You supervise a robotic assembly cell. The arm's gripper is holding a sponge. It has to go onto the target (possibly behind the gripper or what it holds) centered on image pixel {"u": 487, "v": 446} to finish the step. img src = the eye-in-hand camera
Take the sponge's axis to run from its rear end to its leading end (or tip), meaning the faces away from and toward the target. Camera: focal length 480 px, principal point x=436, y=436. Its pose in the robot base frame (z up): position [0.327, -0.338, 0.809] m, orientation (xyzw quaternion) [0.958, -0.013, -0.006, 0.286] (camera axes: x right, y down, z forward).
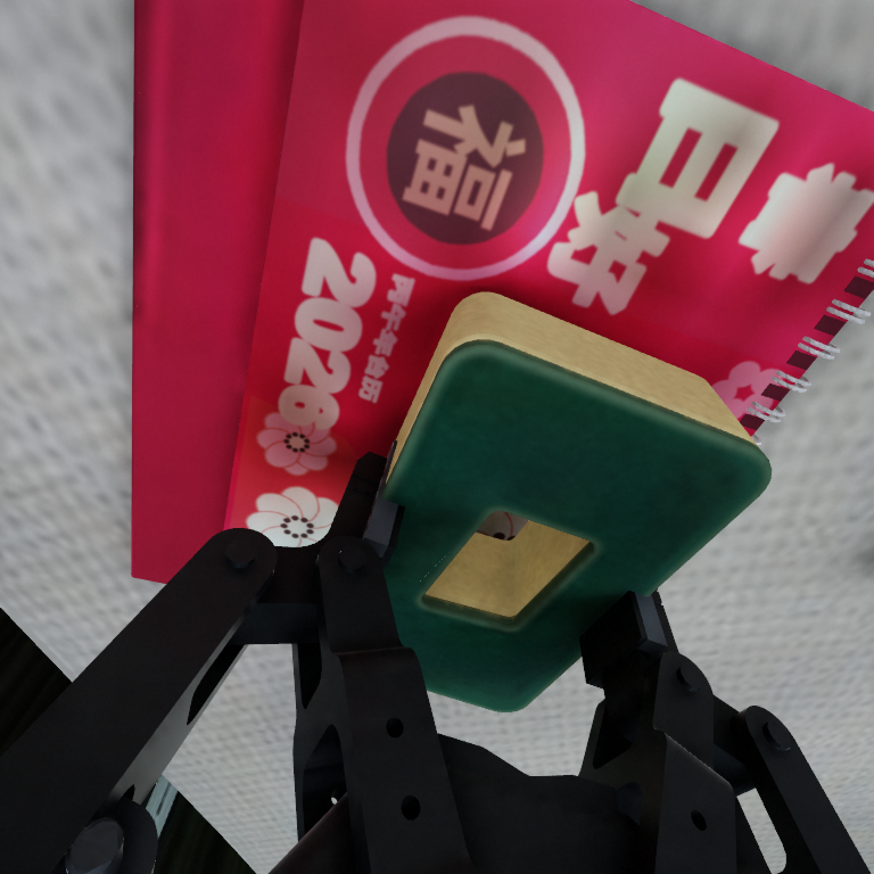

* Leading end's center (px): x=496, y=494
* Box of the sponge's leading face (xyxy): [338, 271, 724, 629]
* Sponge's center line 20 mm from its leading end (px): x=496, y=544
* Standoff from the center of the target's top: 11.3 mm
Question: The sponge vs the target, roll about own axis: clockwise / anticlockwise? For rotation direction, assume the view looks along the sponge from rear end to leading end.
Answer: Clockwise
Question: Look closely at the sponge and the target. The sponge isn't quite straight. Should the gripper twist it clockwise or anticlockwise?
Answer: anticlockwise
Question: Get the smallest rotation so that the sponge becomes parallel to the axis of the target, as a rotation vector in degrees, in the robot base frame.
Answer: [-1, 6, 0]
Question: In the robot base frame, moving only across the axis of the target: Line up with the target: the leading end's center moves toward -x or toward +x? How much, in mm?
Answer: 2.0 mm -x
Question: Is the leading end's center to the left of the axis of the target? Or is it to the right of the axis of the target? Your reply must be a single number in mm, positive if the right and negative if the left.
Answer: 0.4
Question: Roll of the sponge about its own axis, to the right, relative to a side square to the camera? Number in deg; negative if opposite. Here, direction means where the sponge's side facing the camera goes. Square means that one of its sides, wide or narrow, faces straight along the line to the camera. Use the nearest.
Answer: 26
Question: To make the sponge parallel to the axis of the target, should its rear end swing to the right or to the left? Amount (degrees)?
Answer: 6° right
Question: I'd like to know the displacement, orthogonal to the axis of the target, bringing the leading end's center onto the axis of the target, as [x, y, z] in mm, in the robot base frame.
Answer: [-2.0, 10.1, 0.0]
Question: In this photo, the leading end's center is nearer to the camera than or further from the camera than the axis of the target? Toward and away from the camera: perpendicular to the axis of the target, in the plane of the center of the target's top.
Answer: Further
